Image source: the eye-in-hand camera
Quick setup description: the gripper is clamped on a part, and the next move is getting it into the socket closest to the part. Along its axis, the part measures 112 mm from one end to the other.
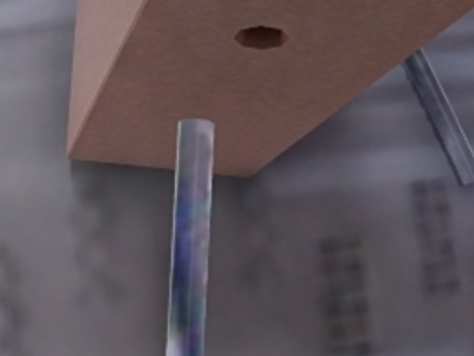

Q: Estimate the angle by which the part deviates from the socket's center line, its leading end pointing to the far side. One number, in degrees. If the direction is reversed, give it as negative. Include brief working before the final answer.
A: Leading end at (196, 123)
20 mm back along its center line: (188, 272)
If it were straight, that would be at (192, 270)
The difference has a component of 2.4 px to the far side
At about 1.37 px/mm, that's 2.4 / 1.37 = 1.8 mm
Its back end leans asin(1.8 / 20) = 5° that way, so its leading end points to the near side
=> -5
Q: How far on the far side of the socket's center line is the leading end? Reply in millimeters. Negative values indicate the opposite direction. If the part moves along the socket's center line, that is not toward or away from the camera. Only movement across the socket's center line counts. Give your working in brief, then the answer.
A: Leading end at (196, 123), socket at (261, 38)
Gap along the axis ≈ 10.1 mm
Pushed straight in, it lands at (198, 54)
Its miss has a component of 17.6 px to the far side
Scale that way ≈ 3.13 px/mm
Offset = 17.6 / 3.13 = 5.6 mm
=> 5.6
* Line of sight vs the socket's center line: 64 degrees
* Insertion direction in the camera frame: [0.03, -0.99, 0.15]
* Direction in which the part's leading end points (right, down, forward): [0.05, -1.00, 0.06]
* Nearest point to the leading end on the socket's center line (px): (261, 109)
